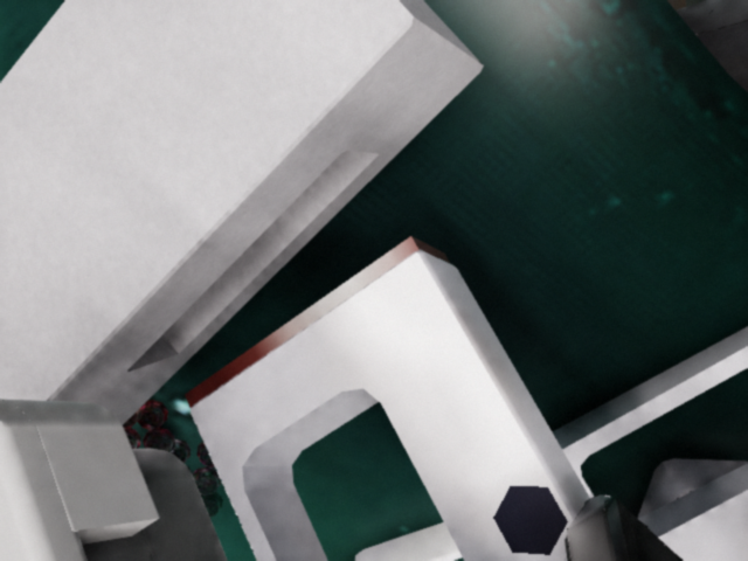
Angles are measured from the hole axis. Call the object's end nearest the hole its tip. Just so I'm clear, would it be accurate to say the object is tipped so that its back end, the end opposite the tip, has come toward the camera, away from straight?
Yes
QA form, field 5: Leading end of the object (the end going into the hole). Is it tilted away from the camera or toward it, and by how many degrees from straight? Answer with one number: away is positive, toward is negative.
13°
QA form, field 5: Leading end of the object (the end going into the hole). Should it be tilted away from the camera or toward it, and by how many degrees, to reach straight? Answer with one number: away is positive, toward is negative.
-13°
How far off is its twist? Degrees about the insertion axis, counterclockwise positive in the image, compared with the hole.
-3
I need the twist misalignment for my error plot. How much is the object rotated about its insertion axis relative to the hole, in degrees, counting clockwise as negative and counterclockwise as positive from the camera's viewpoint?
-3°
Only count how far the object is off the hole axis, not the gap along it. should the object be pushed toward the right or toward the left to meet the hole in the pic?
toward the left
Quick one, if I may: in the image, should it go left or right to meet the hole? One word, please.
left
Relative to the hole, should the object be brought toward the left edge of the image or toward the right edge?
It should be brought toward the left edge.
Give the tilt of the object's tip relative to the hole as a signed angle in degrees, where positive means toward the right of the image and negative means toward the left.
+13°
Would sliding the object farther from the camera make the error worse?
Yes
